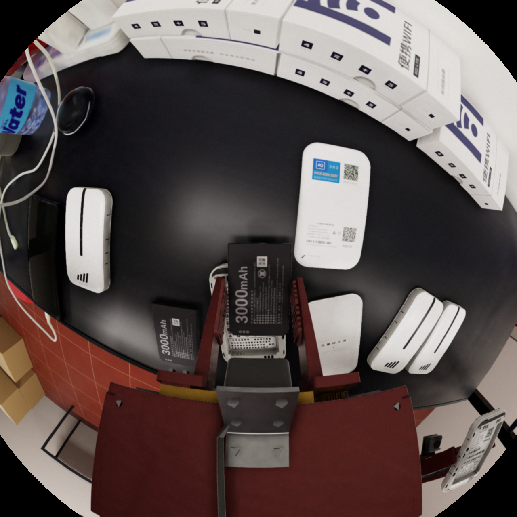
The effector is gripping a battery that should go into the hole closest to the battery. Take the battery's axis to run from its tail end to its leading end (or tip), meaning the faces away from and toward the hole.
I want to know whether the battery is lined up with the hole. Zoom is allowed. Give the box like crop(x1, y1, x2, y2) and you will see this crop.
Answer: crop(150, 100, 420, 370)
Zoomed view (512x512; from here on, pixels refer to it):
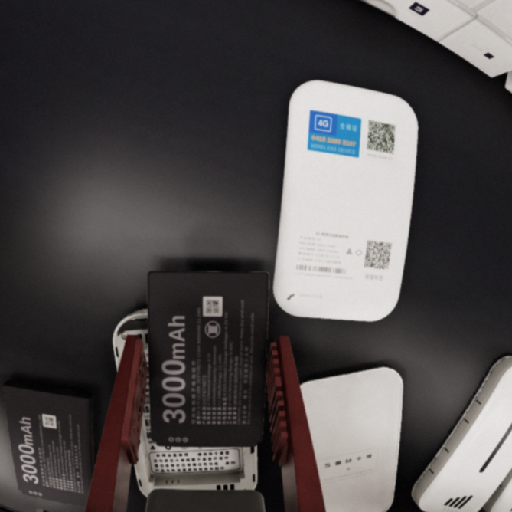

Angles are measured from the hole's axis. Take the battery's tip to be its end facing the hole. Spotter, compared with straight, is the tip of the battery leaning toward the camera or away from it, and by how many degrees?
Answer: Away from the camera, 7°

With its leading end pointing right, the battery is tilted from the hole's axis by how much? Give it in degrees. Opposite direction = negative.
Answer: 0

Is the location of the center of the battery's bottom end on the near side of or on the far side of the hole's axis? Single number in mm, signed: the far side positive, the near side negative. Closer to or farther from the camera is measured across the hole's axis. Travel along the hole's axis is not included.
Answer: -34

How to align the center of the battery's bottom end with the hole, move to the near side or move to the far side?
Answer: far side

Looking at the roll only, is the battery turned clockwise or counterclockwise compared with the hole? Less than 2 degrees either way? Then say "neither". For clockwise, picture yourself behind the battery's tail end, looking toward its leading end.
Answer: clockwise

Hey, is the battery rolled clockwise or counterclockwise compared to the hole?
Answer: clockwise

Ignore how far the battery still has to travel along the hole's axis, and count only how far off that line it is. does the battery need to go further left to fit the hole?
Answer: yes
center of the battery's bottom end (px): (207, 360)
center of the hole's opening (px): (189, 421)
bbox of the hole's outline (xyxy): [125, 340, 245, 486]
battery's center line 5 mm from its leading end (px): (207, 364)
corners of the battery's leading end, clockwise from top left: (148, 270), (267, 271), (260, 440), (152, 440)
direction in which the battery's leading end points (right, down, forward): [0.00, -0.12, 0.99]
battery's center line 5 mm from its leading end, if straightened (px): (207, 365)
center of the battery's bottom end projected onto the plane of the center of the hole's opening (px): (207, 355)
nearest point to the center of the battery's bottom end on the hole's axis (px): (189, 428)
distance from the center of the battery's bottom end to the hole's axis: 35 mm
